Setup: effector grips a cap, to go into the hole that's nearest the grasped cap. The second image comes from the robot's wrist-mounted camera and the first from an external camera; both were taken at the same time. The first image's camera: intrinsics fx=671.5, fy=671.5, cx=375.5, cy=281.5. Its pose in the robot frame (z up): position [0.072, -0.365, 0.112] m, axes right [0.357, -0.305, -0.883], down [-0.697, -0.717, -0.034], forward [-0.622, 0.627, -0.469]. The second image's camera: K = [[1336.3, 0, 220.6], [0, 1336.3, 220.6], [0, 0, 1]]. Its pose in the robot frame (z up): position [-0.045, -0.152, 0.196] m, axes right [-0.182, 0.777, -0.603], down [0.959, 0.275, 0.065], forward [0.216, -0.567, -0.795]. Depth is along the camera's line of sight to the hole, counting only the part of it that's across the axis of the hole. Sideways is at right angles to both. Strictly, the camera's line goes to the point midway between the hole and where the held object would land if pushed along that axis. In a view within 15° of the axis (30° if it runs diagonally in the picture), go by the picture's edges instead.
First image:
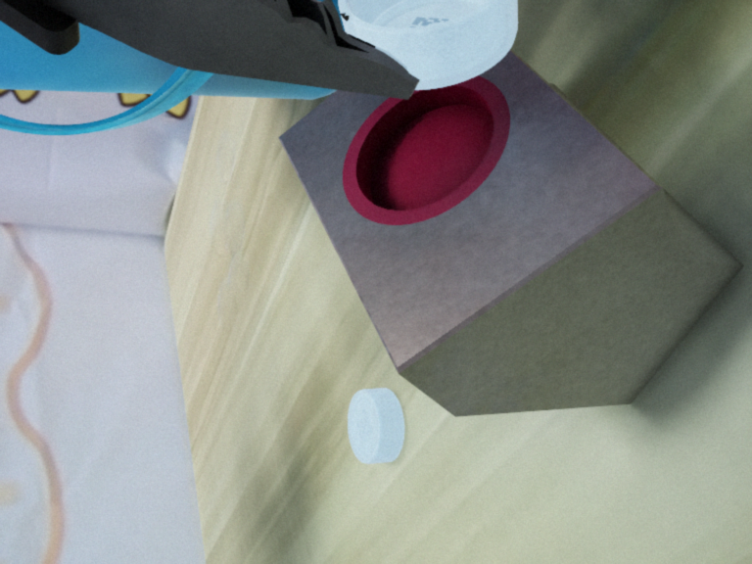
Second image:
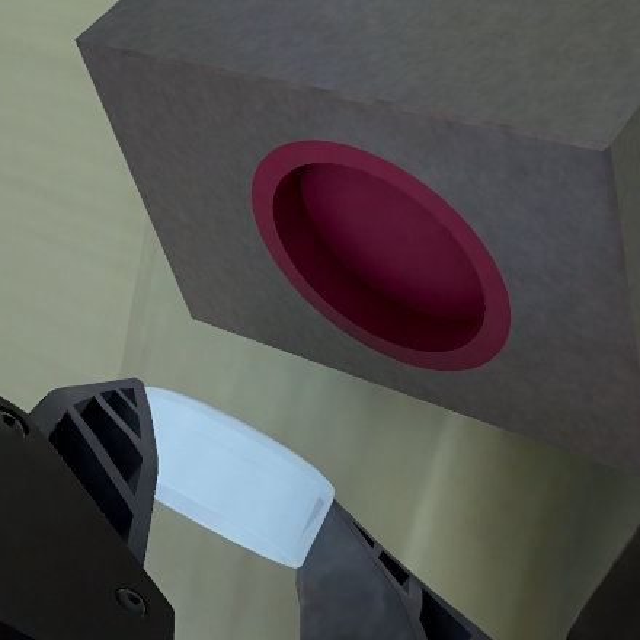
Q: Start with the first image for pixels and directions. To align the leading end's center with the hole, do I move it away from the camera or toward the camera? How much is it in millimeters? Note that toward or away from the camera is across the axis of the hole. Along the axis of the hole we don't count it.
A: Away, 8.3 mm

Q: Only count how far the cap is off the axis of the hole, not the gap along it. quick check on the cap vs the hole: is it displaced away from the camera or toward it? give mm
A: toward the camera, 8.3 mm

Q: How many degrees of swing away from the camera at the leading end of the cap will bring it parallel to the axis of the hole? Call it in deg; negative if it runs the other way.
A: 1.3
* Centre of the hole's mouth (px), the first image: (421, 145)
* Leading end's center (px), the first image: (433, 42)
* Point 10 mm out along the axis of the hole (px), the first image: (402, 119)
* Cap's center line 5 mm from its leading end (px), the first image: (430, 19)
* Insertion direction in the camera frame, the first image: [0.48, 0.45, 0.75]
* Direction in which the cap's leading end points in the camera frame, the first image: [0.20, 0.62, 0.76]
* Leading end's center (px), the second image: (238, 437)
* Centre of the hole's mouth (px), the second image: (374, 260)
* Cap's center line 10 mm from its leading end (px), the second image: (206, 498)
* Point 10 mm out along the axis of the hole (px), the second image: (337, 306)
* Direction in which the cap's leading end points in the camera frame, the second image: [0.47, -0.84, 0.27]
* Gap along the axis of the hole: 28.0 mm
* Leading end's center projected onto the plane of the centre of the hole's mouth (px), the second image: (343, 308)
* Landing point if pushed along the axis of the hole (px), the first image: (485, 131)

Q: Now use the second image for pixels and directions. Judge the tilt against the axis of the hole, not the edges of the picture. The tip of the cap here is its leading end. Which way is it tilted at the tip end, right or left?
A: left

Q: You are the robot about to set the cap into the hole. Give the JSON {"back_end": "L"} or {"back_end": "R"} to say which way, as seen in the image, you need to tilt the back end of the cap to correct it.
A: {"back_end": "L"}
